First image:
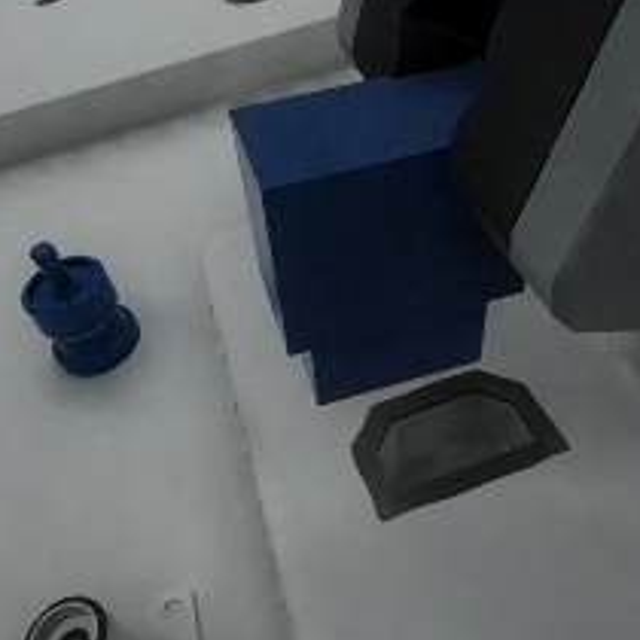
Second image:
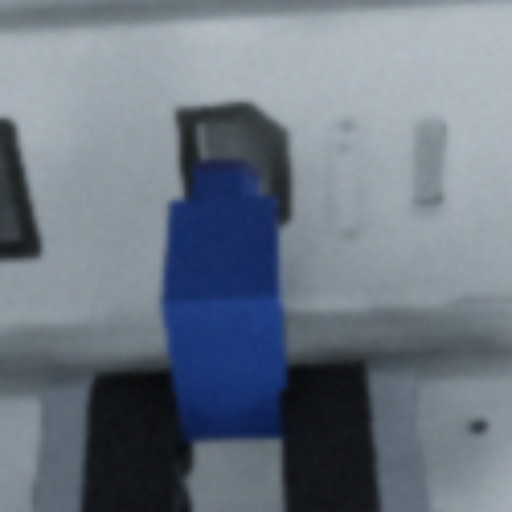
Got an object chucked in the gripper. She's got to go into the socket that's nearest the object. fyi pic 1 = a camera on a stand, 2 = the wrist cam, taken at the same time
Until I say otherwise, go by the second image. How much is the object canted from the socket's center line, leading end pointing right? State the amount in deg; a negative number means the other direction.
-1

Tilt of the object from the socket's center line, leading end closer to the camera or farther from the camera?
closer

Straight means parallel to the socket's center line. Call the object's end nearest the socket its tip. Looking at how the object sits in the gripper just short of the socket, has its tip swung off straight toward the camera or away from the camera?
Its tip has swung 6° toward the camera.

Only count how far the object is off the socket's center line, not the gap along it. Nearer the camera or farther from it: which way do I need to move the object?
Farther from it.
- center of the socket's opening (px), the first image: [449, 433]
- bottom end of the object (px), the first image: [387, 355]
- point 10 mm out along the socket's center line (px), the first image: [446, 385]
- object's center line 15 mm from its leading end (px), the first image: [385, 240]
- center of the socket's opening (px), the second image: [235, 178]
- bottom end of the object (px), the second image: [230, 213]
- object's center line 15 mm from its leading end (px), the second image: [229, 295]
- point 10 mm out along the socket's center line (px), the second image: [234, 216]
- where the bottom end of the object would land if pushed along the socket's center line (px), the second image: [233, 141]
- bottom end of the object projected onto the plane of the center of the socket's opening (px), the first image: [403, 450]
